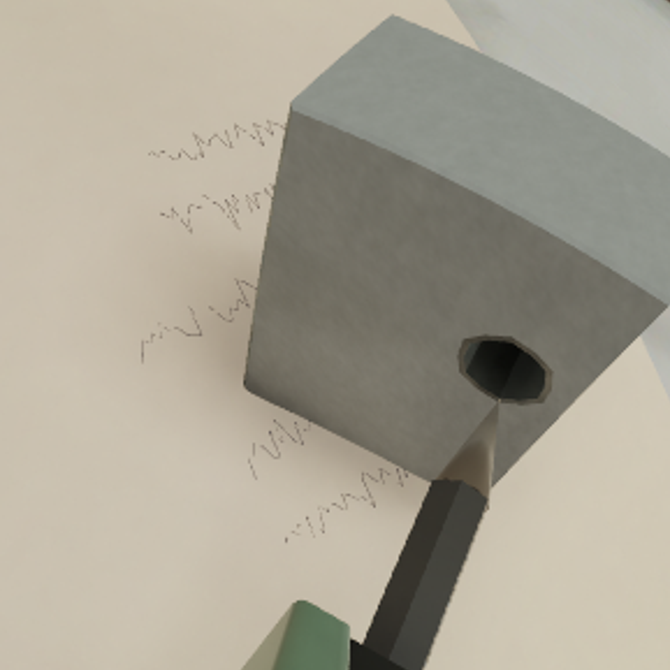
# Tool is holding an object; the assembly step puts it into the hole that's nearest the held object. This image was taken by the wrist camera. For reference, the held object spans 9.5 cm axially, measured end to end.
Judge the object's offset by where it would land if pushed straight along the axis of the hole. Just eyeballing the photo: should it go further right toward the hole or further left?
It should go further left.
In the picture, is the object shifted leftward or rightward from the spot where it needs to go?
It's shifted rightward.
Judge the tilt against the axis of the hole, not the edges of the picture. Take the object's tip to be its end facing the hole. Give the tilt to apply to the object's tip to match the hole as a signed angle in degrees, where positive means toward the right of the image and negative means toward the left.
+2°
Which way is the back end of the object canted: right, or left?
It's canted right.
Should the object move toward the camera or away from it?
toward
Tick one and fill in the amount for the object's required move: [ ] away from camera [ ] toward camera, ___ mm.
Toward camera, 2 mm
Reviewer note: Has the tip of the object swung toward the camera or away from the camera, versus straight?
The tip has swung 3° away from the camera.
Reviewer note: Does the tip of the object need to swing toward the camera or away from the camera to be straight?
The tip needs to swing 3° toward the camera.
